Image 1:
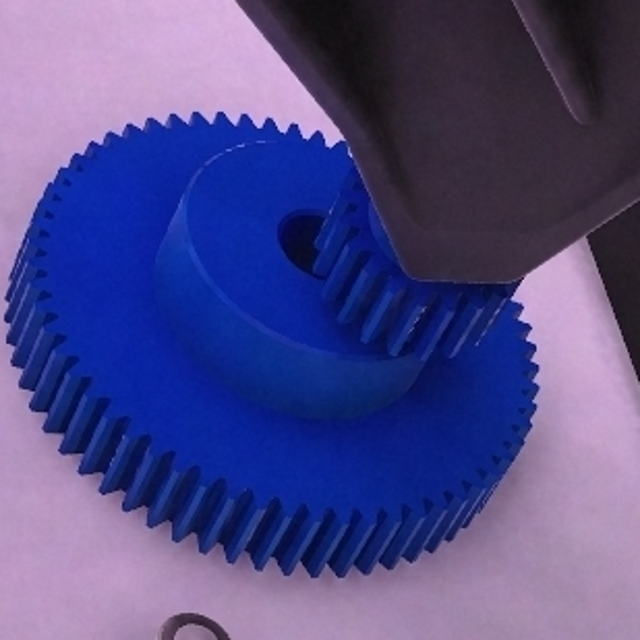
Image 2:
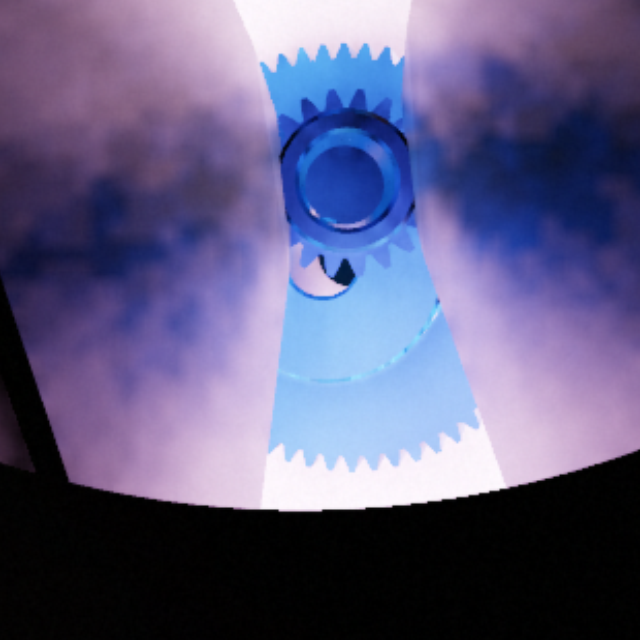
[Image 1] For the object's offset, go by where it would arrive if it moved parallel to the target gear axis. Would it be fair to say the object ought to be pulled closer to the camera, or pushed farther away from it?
pushed
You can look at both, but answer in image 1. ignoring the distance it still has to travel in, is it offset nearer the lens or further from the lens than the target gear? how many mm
nearer the lens, 3 mm
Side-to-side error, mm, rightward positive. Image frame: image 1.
10 mm
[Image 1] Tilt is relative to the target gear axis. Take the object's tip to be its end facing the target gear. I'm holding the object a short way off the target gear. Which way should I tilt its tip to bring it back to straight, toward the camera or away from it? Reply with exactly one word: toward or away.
toward
